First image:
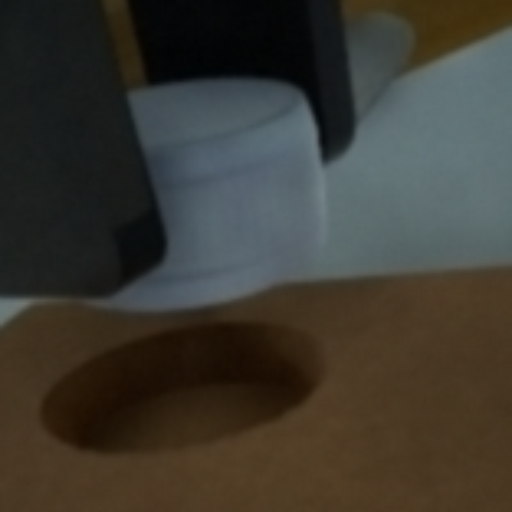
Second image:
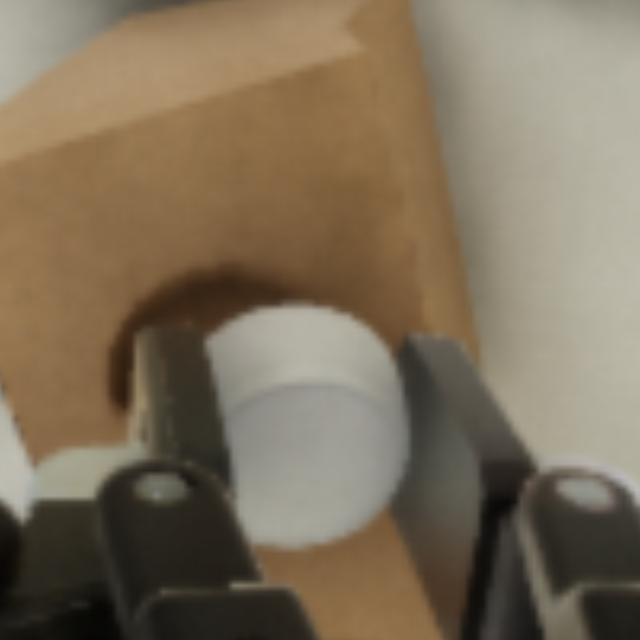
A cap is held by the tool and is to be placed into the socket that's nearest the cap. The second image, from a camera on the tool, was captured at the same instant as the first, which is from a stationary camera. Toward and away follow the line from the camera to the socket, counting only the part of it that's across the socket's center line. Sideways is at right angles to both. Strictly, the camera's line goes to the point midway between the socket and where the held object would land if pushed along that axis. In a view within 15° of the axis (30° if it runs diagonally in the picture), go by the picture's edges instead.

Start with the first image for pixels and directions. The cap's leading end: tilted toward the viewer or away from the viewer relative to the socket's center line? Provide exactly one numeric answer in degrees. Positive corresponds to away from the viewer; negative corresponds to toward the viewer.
7

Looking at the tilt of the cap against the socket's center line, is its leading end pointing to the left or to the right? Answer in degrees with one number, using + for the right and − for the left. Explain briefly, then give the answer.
Leading end at (184, 248)
10 mm back along its center line: (172, 146)
If it were straight, that would be at (165, 145)
The difference has a component of 6.8 px to the right
At about 10.59 px/mm, that's 6.8 / 10.59 = 0.6 mm
Its rear end leans asin(0.6 / 10) = 3° that way, so its leading end points to the left
Answer: -3

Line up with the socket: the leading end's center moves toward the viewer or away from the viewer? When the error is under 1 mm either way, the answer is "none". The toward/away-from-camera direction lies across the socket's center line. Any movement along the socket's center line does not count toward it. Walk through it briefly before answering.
The first image: leading end at (184, 248), socket at (180, 378)
The second image: leading end at (287, 402), socket at (222, 372)
Let g be the gap along the axis, d the offset away from the first image's camera, and s the offset to the right in the first image
s ≈ 3.0 mm
In the first image it looks 12.8 mm out along the axis: 0.92 g + 0.39 d - 0.01 s = 12.8
In the second image it looks 6.2 mm across the axis (right is positive): 0.93 d + 0.37 s = 6.2
Solving: g = 11.6 mm, d = 5.5 mm
Answer: toward
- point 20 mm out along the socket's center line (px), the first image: (139, 179)
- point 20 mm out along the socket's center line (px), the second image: (249, 448)
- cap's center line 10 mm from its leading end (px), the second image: (298, 451)
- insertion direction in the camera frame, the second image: [-0.06, -0.49, 0.87]
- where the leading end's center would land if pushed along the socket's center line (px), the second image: (269, 361)
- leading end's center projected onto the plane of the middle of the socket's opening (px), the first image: (204, 353)
